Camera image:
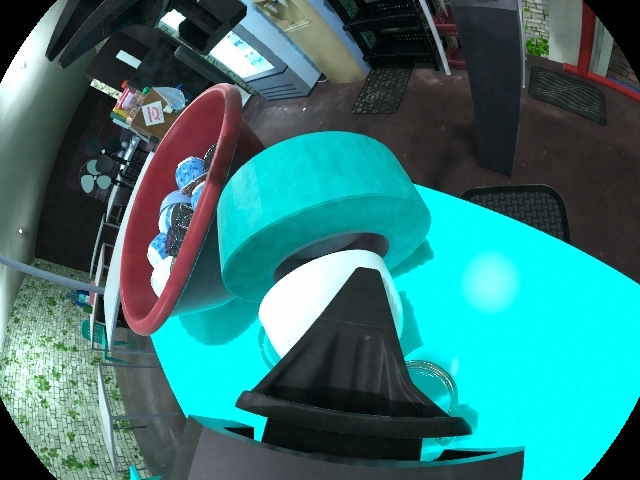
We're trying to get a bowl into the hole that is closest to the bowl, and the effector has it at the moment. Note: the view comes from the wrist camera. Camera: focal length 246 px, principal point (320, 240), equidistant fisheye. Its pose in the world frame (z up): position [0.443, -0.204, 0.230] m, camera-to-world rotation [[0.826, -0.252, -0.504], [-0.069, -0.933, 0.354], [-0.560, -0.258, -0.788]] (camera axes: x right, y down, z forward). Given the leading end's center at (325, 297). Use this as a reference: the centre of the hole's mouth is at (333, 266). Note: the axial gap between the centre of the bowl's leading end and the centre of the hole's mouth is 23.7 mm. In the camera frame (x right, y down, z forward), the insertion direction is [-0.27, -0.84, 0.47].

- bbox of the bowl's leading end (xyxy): [258, 248, 384, 332]
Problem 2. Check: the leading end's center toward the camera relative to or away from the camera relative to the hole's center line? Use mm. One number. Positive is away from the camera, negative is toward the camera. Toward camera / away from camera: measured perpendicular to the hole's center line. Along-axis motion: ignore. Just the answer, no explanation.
-15
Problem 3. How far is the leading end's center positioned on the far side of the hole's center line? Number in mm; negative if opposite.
-15
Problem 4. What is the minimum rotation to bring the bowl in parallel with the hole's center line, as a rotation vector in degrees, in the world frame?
[7, 2, -14]
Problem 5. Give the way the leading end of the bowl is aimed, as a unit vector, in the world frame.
[-0.47, 0.88, -0.12]
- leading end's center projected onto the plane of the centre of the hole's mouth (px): (315, 263)
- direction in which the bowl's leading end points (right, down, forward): [-0.38, -0.67, 0.64]
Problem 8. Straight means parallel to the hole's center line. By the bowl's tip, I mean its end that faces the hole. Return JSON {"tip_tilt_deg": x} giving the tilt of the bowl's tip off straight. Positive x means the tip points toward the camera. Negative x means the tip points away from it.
{"tip_tilt_deg": -12.5}
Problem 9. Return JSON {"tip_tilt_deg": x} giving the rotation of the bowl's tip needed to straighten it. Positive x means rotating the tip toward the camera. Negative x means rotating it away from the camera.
{"tip_tilt_deg": 12.5}
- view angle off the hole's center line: 69.0°
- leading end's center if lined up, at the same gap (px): (343, 298)
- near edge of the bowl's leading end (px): (308, 261)
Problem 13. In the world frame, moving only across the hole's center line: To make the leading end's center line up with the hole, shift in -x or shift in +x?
+x
